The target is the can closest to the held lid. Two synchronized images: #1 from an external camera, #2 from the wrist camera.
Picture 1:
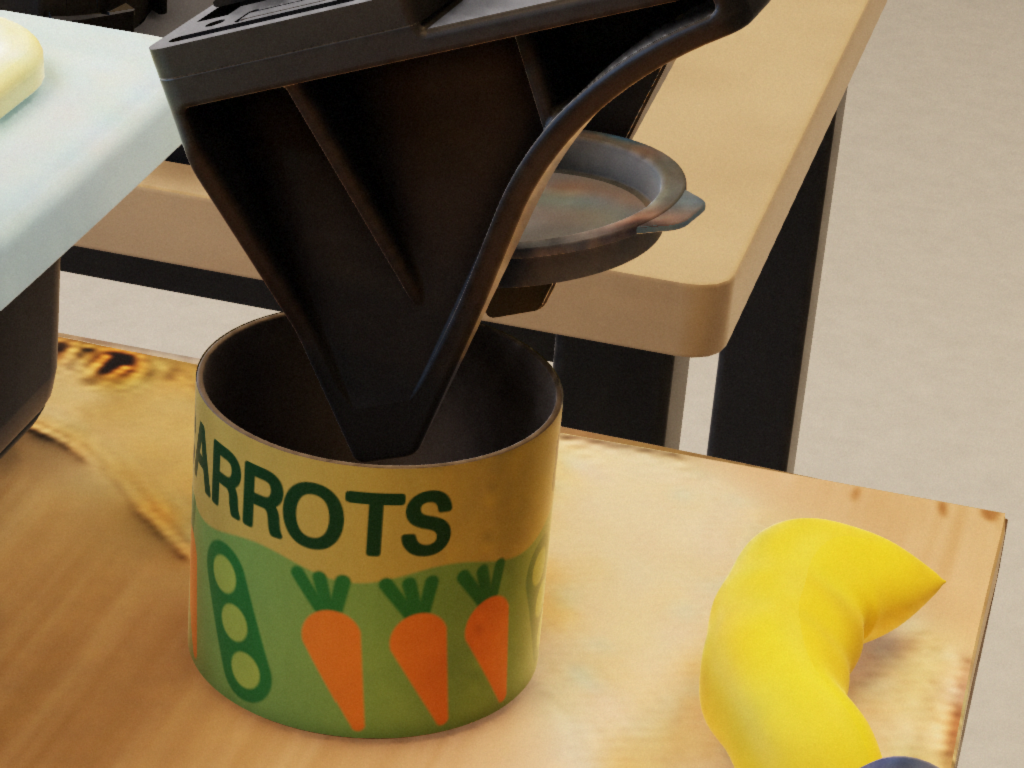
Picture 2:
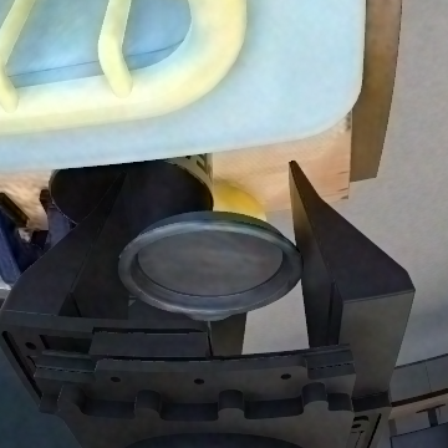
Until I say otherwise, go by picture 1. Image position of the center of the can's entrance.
(380, 381)
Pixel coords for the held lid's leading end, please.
(501, 229)
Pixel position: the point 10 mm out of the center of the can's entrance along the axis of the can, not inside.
(384, 330)
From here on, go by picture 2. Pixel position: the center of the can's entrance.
(130, 203)
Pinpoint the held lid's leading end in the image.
(210, 258)
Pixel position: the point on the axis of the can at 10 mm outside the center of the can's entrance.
(127, 225)
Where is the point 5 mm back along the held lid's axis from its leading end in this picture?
(210, 269)
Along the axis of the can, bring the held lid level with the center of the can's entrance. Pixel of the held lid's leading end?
(209, 213)
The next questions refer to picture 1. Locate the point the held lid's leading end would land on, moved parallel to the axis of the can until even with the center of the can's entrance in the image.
(493, 329)
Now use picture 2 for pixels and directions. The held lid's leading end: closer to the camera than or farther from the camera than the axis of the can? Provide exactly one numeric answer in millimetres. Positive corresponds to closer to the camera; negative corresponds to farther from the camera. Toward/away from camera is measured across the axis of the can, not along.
-5
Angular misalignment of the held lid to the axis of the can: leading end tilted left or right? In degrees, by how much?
1° right
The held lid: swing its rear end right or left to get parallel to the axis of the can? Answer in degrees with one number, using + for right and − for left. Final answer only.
1
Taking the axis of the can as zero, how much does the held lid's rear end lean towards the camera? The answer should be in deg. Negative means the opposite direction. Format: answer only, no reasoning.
7
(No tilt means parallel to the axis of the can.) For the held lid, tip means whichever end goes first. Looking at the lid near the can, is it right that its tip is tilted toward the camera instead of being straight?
No
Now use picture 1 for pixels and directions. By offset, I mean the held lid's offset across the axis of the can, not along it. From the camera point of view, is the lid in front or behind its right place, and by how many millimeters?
Behind, 25 mm
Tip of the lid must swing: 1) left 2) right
1
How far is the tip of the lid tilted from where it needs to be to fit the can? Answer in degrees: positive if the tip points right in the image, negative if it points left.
+7°
